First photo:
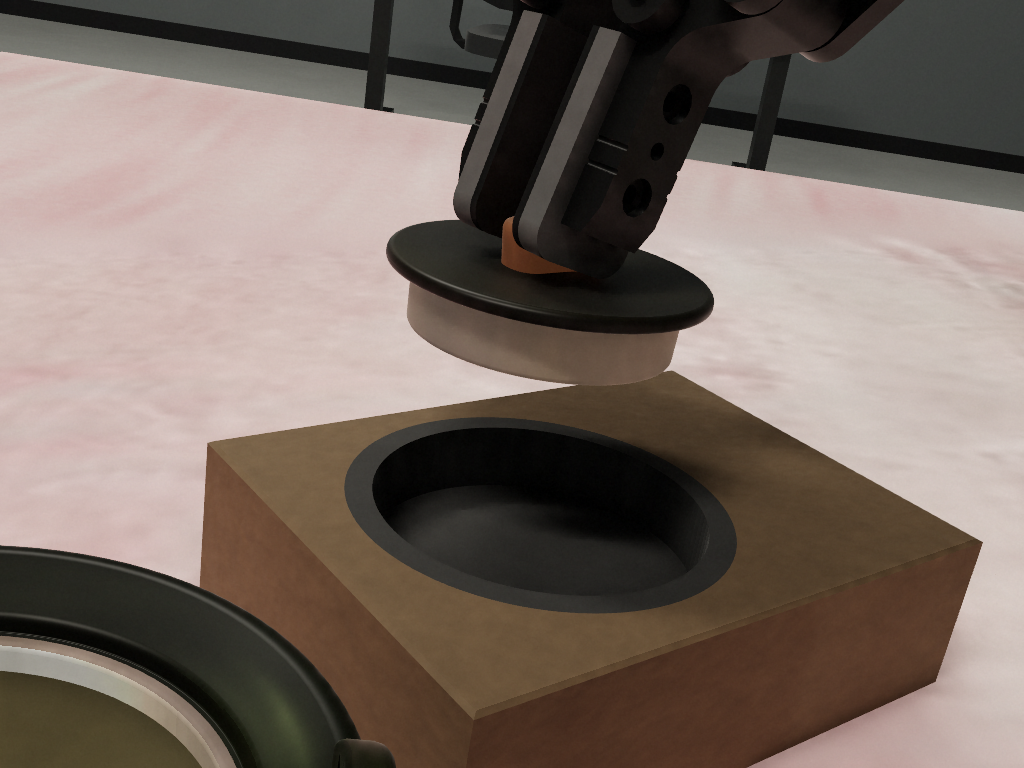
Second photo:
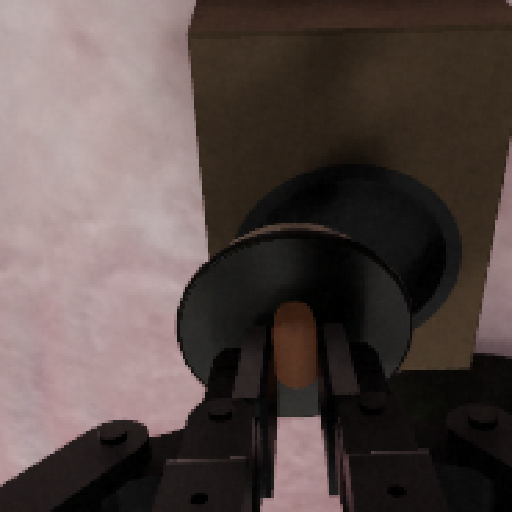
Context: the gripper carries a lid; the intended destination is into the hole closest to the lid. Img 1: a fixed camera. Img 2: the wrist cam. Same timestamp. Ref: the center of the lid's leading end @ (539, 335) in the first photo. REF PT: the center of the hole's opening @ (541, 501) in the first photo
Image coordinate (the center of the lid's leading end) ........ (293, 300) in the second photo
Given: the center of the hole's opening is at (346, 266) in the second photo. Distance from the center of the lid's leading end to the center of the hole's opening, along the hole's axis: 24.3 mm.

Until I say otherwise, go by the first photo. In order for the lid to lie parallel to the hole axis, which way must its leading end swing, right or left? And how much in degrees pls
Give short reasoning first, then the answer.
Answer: Leading end at (539, 335)
10 mm back along its center line: (548, 283)
If it were straight, that would be at (547, 283)
The difference has a component of 0.8 px right
At about 5.56 px/mm, that's 0.8 / 5.56 = 0.1 mm
Its back end leans asin(0.1 / 10) = 1° that way, so its leading end points left
Final answer: Right, 1°
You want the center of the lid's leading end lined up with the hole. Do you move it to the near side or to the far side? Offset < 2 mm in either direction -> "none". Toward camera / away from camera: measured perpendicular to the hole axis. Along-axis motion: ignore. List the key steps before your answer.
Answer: The first photo: leading end at (539, 335), hole at (541, 501)
The second photo: leading end at (293, 300), hole at (346, 266)
Let g be the gap along the axis, d the offset away from the first photo's camera, and s the offset to the right in the first photo
s ≈ -5.5 mm
In the first photo it looks 29.6 mm out along the axis: 0.89 g + 0.46 d + 0.01 s = 29.6
In the second photo it looks 6.7 mm out along the axis: 0.61 g - 0.62 d - 0.5 s = 6.7
Solving: g = 24.3 mm, d = 17.5 mm
Final answer: Near side
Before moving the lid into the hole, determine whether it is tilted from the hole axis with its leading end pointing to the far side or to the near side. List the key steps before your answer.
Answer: If it were straight, the lid would be seen about 70° from end-on
It's seen about 72° from end-on
Its back end leans 72 - 70 = 2° to the far side, so its leading end points to the near side
Final answer: Near side
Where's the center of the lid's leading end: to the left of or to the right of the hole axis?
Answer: Left
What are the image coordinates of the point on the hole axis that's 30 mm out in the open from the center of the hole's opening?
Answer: (569, 343)
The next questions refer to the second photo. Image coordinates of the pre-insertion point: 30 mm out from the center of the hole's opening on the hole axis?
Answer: (358, 334)
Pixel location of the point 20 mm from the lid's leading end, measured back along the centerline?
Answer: (295, 352)
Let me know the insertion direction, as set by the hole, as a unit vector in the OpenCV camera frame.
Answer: [-0.02, -0.53, 0.85]
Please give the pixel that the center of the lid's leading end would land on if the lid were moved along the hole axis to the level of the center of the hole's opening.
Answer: (290, 247)
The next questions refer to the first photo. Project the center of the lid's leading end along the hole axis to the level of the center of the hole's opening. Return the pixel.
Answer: (519, 454)
